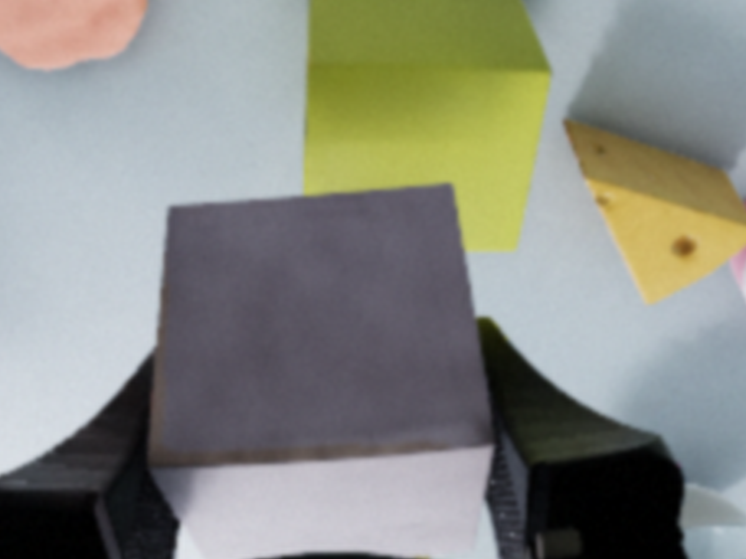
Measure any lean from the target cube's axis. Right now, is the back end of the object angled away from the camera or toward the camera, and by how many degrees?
Away from the camera, 11 degrees
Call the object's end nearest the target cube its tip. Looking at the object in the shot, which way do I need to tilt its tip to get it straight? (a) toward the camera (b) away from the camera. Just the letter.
b
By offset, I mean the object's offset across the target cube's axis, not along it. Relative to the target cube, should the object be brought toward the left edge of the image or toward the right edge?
It should be brought toward the right edge.
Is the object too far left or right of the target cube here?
left
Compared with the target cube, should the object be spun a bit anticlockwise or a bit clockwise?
clockwise
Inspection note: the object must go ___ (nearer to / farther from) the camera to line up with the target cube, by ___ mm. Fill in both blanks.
Nearer to, 4.0 mm
